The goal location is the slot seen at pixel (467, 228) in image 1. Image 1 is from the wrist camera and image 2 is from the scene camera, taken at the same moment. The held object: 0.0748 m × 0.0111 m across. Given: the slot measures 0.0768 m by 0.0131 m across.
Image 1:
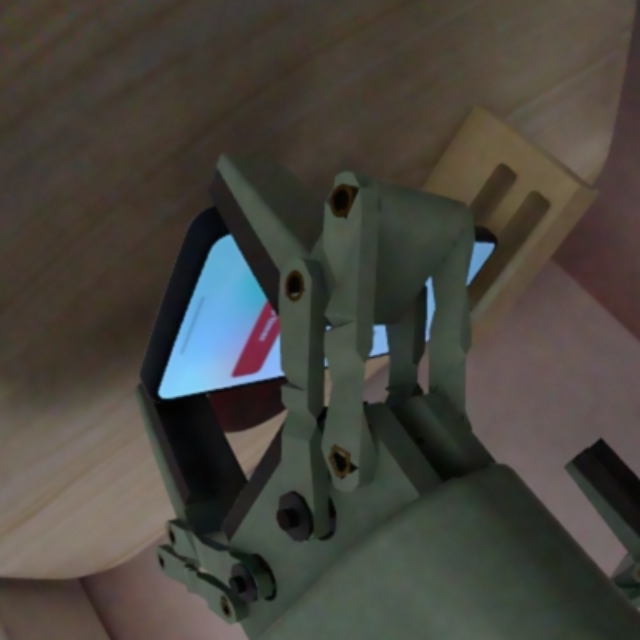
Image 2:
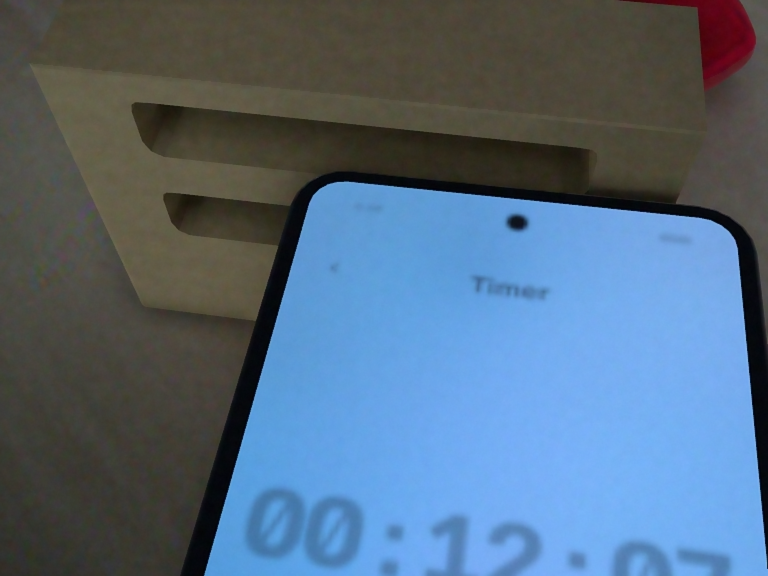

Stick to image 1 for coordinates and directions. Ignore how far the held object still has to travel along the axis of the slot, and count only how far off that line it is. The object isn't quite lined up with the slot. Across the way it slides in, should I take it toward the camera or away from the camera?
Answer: toward
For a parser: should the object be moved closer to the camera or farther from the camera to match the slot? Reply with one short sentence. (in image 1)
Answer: It should be moved closer to the camera.
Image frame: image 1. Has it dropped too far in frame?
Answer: Yes
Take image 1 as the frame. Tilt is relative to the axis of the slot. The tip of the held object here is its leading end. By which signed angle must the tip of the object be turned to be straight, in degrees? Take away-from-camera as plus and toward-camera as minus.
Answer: -2°
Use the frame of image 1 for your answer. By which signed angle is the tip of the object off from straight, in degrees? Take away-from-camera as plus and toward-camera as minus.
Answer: +2°
